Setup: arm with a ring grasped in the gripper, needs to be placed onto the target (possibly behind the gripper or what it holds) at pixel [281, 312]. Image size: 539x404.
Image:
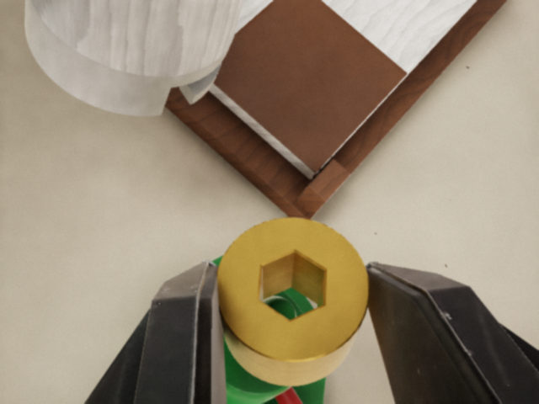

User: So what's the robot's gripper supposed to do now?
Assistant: Swing the ring's back end 18° right, pivoting on its leading end. Move the ring 2.8 mm toward the top of the picture. Then guide it straight on.

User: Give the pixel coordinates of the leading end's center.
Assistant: (289, 317)

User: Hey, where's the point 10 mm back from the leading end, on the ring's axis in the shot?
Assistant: (290, 299)

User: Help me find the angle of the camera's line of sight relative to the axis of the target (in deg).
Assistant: 26

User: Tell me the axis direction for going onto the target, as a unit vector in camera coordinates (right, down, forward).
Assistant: [-0.32, 0.46, 0.83]

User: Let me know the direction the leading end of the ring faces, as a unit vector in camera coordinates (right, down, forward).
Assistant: [0.00, 0.51, 0.86]

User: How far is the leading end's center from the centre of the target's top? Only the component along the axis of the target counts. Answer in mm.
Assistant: 5.4 mm

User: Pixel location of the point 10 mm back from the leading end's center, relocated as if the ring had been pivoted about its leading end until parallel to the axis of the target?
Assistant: (308, 301)

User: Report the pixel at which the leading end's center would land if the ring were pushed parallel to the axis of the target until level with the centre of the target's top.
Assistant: (279, 325)
